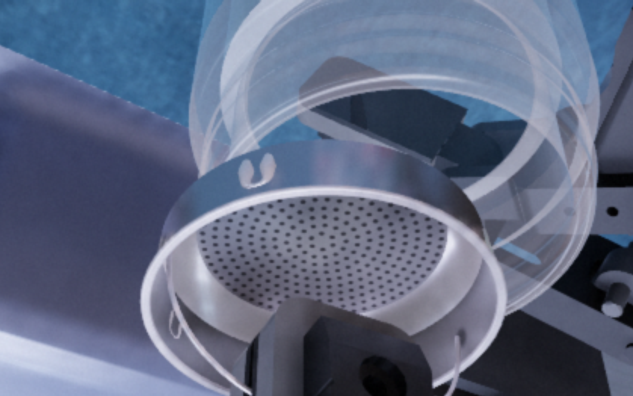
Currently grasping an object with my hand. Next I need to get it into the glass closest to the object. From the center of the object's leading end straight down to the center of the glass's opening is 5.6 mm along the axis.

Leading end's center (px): [321, 241]
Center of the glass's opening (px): [396, 232]
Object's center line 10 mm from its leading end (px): [323, 292]
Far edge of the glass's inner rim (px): [393, 335]
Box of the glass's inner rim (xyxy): [222, 93, 576, 334]
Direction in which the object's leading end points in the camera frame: [-0.01, -0.79, 0.62]
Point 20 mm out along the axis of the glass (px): [401, 335]
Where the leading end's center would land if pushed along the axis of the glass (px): [322, 214]
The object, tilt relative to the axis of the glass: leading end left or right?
Left
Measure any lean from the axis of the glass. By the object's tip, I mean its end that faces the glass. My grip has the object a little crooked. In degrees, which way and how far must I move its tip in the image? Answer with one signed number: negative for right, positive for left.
-2°
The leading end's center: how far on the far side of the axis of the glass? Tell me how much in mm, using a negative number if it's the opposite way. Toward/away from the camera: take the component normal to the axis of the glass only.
-4.6
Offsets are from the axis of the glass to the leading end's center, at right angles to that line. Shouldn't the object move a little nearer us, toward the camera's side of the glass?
No
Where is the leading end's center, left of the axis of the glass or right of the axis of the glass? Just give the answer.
Left
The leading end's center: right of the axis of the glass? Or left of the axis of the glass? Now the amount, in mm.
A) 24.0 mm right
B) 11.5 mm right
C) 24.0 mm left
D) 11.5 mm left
D
